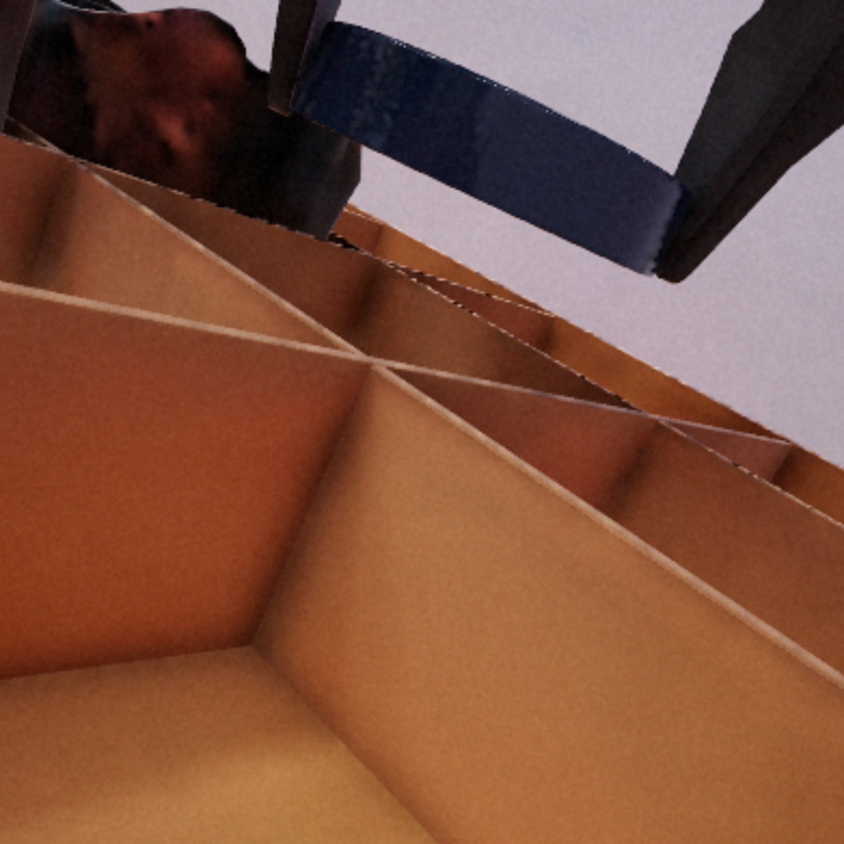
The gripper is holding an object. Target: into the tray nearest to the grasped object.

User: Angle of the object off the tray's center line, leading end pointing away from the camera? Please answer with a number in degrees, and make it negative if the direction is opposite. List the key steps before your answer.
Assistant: If it were straight, the object would be seen about 90° from end-on
It's seen about 90° from end-on
Its back end leans 90 - 90 = 0°
Answer: 0

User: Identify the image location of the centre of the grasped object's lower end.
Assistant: (475, 196)

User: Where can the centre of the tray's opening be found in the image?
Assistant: (379, 293)

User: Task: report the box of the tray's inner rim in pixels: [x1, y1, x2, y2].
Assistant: [79, 160, 648, 412]

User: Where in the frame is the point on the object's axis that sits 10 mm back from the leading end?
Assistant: (501, 136)

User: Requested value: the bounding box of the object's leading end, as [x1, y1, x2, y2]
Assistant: [293, 111, 649, 278]

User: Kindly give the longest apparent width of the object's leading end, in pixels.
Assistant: 393 px

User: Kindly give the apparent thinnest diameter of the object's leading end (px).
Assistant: 4 px

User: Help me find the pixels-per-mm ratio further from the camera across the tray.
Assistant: 0.7

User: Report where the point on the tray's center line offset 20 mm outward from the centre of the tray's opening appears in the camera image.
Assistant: (423, 189)

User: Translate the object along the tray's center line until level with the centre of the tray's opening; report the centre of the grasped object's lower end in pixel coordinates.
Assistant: (418, 322)
